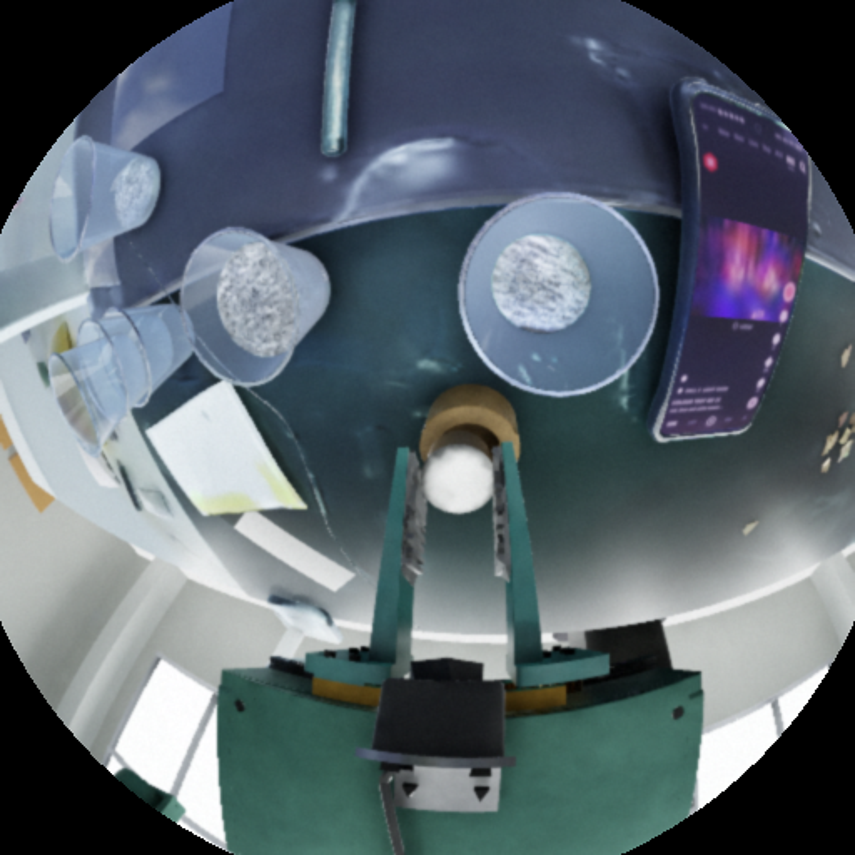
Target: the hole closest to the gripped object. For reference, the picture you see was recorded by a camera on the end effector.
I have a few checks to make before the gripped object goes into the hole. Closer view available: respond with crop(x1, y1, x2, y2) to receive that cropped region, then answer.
crop(370, 400, 540, 570)
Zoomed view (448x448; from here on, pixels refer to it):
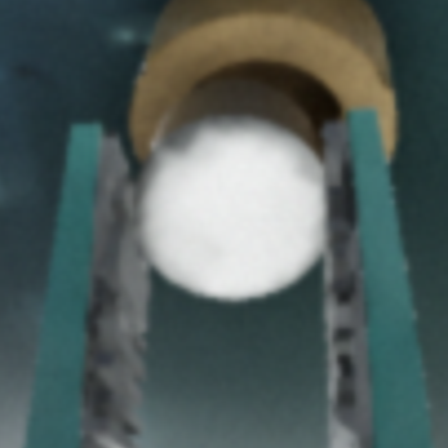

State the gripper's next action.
Tilt the gripped object's back end 12° away from the camera, pivoting on its leading end. Shift the gripped object 4.1 mm right and 1.7 mm towards the camera. Then slide it straight in.

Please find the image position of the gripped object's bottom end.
(235, 155)

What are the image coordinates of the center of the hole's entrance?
(261, 134)

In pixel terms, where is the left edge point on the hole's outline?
(176, 124)

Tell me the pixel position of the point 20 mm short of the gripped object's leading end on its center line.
(231, 209)

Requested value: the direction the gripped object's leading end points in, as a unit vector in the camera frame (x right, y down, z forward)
[0.12, -0.31, 0.94]

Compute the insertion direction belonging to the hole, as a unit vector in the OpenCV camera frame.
[0.16, -0.50, 0.85]

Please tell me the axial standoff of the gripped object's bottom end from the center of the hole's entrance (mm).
4.5 mm

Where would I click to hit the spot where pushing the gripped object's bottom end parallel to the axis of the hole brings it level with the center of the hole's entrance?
(237, 140)

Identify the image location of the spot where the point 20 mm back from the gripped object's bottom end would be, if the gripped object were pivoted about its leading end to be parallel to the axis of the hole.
(224, 232)
